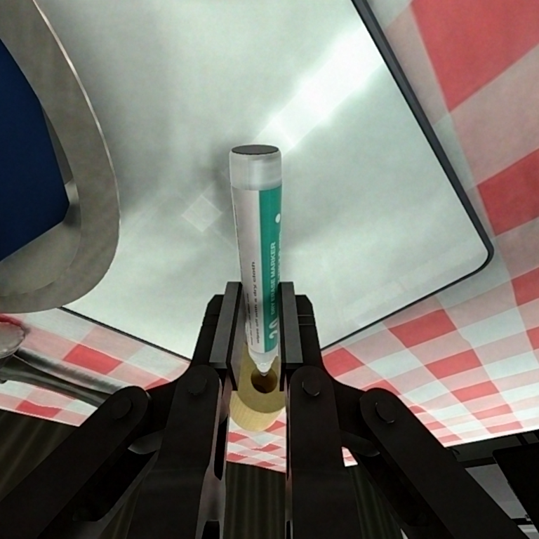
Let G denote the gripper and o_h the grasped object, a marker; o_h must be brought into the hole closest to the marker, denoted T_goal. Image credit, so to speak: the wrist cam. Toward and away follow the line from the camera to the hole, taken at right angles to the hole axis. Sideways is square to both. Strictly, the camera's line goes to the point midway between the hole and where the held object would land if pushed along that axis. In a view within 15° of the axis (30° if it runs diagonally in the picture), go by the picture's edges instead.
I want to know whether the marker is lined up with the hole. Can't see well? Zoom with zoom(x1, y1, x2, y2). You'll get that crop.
zoom(210, 300, 350, 440)
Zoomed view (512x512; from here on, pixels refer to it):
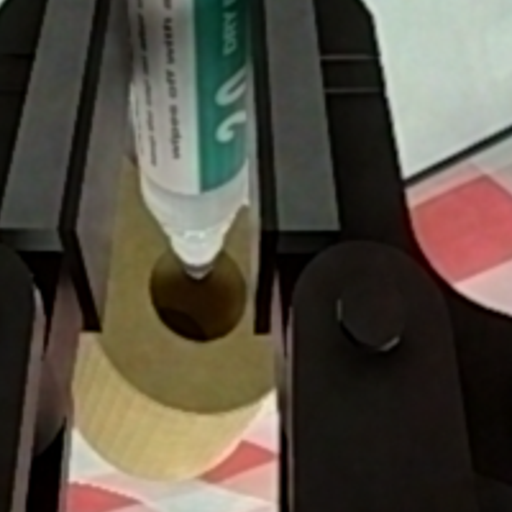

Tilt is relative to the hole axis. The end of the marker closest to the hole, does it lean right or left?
It leans right.

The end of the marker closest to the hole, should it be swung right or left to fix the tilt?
It should be swung left.

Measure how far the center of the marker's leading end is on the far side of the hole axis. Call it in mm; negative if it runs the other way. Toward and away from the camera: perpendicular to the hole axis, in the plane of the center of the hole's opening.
-3

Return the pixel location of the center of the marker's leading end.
[198, 273]

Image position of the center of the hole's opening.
[198, 289]

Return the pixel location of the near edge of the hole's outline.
[176, 335]

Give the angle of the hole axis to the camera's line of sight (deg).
28°

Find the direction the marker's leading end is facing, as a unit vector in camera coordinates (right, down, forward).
[0.01, 0.80, 0.61]

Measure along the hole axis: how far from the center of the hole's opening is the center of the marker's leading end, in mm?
11 mm

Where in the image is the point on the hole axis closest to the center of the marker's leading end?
[212, 259]

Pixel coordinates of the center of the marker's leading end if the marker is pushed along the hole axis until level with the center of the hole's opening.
[184, 302]
